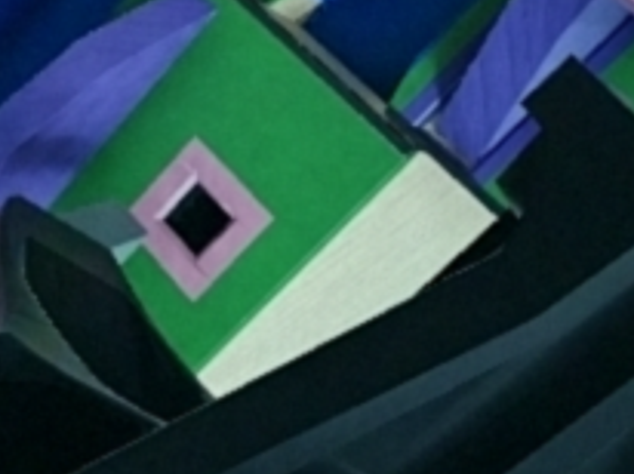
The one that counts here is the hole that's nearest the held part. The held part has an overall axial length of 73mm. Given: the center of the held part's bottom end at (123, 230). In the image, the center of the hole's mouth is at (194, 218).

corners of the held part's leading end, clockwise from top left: (122, 200), (152, 231), (125, 260), (96, 229)
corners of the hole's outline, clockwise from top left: (194, 175), (235, 218), (193, 261), (155, 218)
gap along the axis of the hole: 14 mm
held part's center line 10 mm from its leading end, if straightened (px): (98, 227)
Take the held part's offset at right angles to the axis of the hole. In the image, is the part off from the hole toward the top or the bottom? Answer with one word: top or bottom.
bottom
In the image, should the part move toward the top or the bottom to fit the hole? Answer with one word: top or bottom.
top
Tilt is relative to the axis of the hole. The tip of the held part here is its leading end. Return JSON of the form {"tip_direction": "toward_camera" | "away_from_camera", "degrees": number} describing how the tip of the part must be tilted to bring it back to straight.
{"tip_direction": "toward_camera", "degrees": 6}
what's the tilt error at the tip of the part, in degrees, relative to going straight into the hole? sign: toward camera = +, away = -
-6°
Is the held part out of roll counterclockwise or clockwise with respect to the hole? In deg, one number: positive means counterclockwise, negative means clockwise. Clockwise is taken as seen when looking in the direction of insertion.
-2
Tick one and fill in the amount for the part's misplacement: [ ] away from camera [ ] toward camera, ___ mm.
Away from camera, 8 mm
